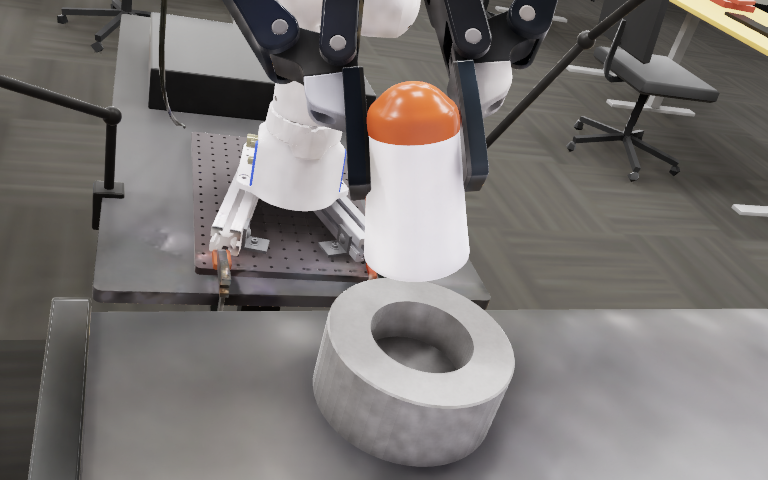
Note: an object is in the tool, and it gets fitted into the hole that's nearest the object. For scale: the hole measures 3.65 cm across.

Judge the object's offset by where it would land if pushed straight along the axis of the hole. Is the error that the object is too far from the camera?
Yes

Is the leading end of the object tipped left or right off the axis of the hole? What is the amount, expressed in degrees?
right, 16°

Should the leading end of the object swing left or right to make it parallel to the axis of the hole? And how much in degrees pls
left, 16°

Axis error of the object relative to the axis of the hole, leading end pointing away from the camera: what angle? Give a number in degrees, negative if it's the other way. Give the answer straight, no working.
-1
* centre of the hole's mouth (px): (422, 335)
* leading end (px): (416, 256)
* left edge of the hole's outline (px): (371, 318)
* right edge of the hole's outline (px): (473, 352)
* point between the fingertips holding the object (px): (416, 189)
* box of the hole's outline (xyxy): [370, 301, 473, 373]
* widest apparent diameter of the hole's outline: 107 px
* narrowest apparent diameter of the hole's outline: 65 px
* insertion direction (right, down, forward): [-0.23, 0.82, 0.52]
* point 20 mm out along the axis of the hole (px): (438, 289)
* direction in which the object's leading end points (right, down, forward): [0.04, 0.88, 0.47]
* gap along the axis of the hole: 22.3 mm
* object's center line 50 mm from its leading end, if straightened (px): (458, 124)
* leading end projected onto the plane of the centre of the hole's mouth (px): (400, 307)
